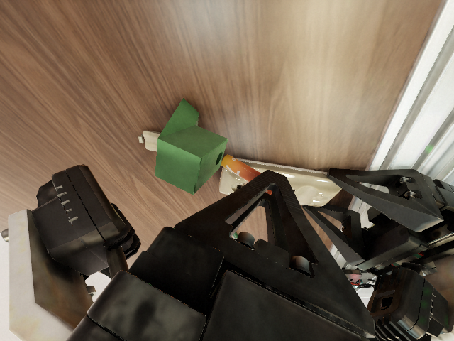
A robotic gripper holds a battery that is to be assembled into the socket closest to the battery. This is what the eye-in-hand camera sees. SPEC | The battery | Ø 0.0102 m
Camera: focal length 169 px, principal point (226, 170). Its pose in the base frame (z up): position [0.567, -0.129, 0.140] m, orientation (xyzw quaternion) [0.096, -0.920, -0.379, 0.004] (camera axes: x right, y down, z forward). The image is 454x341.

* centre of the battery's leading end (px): (224, 159)
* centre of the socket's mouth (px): (219, 158)
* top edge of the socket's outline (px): (222, 151)
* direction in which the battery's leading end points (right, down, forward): [-0.82, -0.49, 0.29]
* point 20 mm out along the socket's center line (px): (243, 168)
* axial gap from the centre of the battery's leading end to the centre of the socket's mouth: 3.6 mm
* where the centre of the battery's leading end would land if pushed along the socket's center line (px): (220, 158)
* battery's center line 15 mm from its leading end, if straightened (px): (242, 167)

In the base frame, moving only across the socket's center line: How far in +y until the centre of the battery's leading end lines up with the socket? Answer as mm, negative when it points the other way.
-1.9

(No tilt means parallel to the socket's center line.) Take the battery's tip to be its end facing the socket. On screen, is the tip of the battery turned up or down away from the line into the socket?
up

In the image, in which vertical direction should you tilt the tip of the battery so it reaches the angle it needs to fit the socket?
Down

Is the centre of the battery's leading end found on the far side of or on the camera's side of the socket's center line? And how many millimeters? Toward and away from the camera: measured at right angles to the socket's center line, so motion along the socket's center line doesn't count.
Unclear from this view: somewhere between 0.0 mm and 14.0 mm to the far side. A closer look or another angle would help.

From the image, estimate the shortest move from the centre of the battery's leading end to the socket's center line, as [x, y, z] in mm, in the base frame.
[1.0, -1.9, 2.6]

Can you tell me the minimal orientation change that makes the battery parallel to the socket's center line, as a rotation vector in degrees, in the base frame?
[0, -9, 0]
